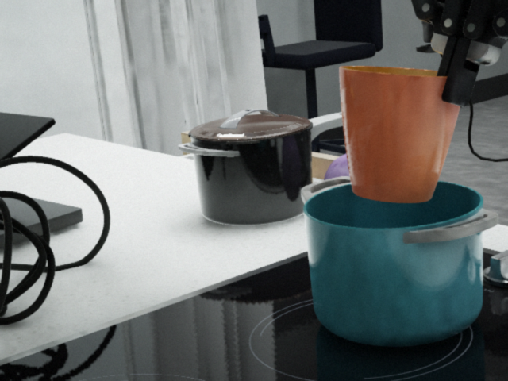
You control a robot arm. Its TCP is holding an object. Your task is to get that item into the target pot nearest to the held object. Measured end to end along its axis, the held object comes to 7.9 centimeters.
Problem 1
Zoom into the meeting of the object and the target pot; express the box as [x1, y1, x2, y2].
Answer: [218, 50, 508, 340]
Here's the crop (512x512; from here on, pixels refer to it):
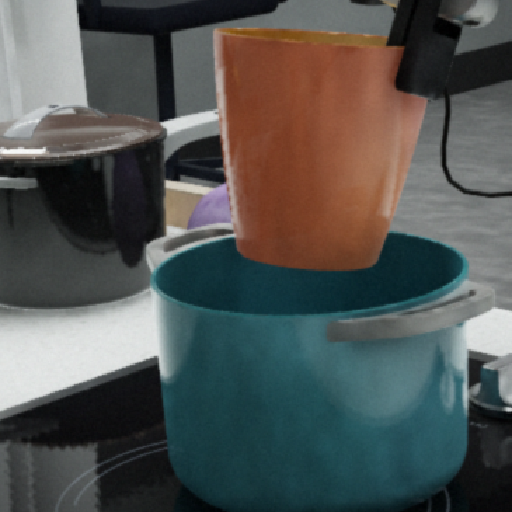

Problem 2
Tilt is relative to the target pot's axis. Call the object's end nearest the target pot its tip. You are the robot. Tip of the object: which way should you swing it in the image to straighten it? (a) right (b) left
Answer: a

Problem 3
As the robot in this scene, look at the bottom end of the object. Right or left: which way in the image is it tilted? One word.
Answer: left

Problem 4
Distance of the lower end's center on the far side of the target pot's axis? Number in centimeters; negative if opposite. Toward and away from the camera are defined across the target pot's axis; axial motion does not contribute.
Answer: -0.05

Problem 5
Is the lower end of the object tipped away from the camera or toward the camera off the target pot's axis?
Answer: toward

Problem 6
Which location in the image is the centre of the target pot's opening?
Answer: (307, 268)

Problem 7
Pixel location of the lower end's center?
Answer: (306, 257)

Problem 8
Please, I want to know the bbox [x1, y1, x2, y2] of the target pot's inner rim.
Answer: [154, 229, 462, 315]

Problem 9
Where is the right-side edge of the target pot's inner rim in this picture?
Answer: (464, 261)

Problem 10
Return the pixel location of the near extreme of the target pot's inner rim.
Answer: (309, 315)

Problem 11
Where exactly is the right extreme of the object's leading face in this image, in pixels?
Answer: (377, 262)

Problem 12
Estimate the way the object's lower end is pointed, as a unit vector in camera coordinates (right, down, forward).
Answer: [-0.05, 0.98, 0.18]

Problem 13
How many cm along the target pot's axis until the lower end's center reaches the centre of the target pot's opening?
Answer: 0.44 cm

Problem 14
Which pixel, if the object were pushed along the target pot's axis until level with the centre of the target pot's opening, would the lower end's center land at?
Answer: (307, 269)

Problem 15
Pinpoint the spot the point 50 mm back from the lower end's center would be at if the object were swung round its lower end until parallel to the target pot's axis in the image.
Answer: (300, 120)
